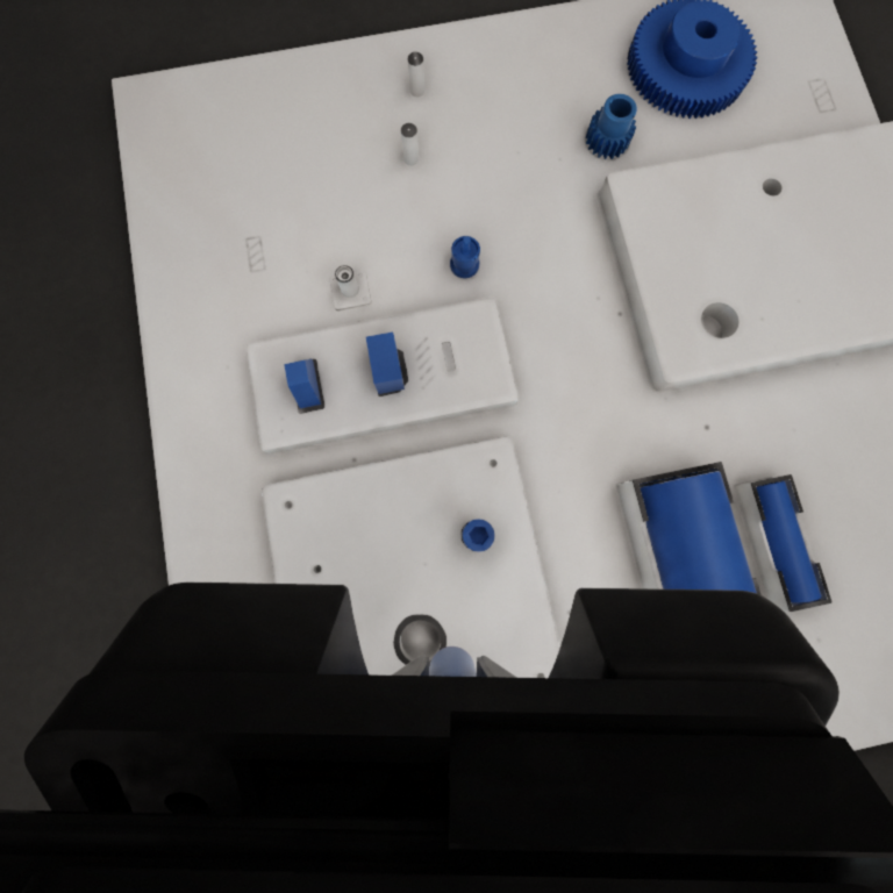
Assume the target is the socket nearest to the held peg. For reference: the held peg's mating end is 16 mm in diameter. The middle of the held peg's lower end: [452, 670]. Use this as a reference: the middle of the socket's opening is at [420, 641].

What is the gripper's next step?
Move the held peg 12.6 mm left and 2.8 mm up in the image. Then push it straight in.

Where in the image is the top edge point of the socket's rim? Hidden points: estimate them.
[420, 620]

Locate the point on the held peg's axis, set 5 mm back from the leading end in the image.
[452, 673]

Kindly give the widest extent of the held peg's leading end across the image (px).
48 px

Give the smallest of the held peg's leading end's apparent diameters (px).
45 px

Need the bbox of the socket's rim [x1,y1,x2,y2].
[399, 620, 440, 663]

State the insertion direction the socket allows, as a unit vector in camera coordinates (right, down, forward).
[-0.01, 0.17, 0.99]

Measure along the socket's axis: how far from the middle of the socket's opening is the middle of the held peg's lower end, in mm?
Can't tell exactly when looking along the axis: roughly 12 to 36 mm. A look from the side would help.

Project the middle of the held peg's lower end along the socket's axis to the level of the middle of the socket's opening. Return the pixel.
[450, 649]
